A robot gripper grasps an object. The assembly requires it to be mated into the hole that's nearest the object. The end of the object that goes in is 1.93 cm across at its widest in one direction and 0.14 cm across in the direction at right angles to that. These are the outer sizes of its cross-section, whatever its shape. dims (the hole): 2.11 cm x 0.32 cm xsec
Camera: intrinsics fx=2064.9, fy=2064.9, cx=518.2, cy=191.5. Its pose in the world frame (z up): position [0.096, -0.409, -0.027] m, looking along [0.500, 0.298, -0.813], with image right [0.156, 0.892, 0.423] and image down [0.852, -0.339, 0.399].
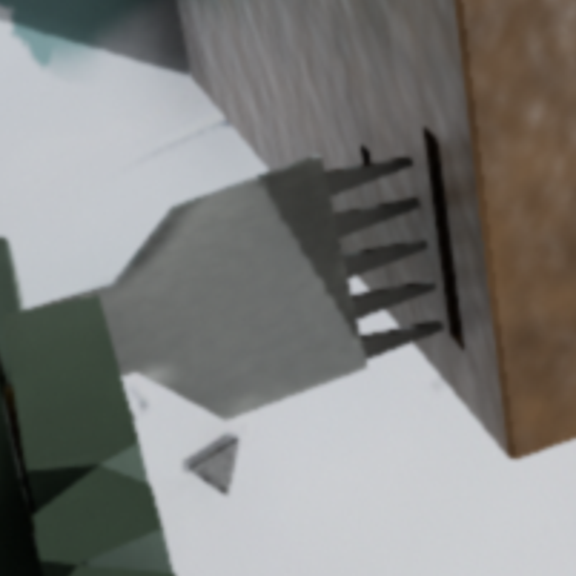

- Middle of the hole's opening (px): (444, 240)
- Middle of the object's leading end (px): (428, 242)
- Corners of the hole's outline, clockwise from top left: (422, 124), (437, 139), (464, 352), (450, 335)
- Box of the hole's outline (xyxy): [422, 124, 464, 352]
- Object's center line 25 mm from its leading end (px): (154, 325)
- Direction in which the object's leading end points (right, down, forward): [0.90, -0.27, 0.35]
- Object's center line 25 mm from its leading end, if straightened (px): (154, 328)
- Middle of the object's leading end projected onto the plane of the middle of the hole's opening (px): (433, 240)
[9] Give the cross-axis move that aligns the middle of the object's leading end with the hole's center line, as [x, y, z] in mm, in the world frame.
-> [-1.3, 0.1, 2.8]
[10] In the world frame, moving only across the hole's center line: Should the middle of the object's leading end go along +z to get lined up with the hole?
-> Yes
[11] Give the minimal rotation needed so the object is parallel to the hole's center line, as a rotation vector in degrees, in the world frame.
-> [1, 0, 1]
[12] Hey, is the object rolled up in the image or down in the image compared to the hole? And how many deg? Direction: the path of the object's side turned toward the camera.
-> Up, 18 deg
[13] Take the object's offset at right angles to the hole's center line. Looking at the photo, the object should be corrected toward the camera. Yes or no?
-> Yes
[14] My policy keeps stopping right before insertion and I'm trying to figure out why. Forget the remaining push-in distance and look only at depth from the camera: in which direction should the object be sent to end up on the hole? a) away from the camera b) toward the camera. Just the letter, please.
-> b
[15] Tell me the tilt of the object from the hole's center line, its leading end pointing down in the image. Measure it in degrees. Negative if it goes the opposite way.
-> 0
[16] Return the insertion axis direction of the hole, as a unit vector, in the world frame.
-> [0.07, 1.00, 0.00]
